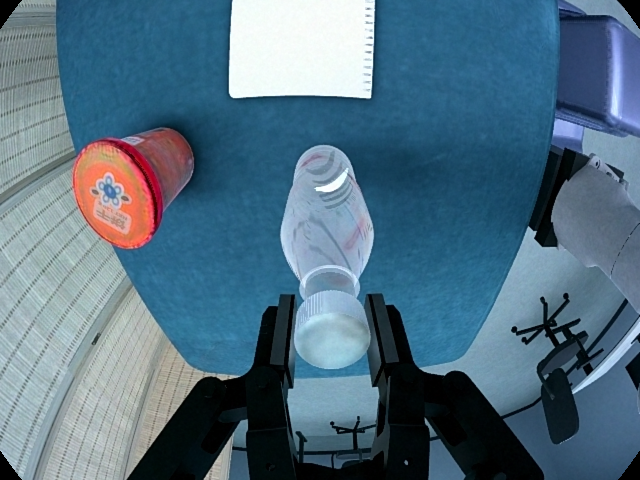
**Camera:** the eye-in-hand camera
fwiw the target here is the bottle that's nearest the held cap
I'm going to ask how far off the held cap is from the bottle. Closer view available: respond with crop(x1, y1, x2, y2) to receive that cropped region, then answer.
crop(230, 220, 390, 380)
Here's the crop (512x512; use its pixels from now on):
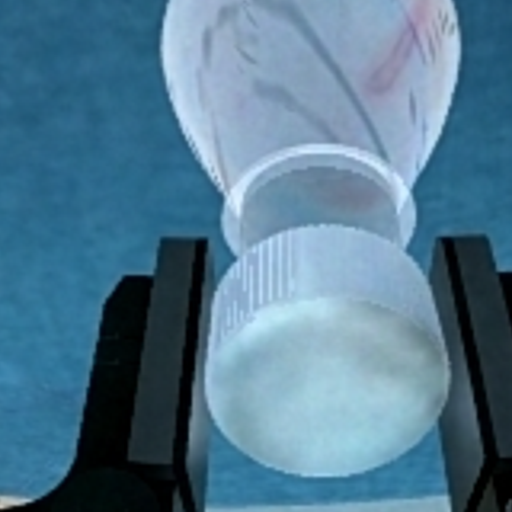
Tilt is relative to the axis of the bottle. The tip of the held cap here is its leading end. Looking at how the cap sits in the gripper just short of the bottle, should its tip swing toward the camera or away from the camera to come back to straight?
Its tip should swing 16° toward the camera.
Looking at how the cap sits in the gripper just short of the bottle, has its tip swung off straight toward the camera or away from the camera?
Its tip has swung 16° away from the camera.
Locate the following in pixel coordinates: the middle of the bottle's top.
(319, 226)
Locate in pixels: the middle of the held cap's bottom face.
(323, 319)
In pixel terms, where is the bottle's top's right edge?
(416, 221)
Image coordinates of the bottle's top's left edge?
(221, 230)
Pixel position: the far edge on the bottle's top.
(321, 290)
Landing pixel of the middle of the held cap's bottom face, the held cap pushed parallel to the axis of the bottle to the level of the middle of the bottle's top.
(318, 225)
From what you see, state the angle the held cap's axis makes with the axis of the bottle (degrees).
16
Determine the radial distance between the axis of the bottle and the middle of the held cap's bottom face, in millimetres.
0
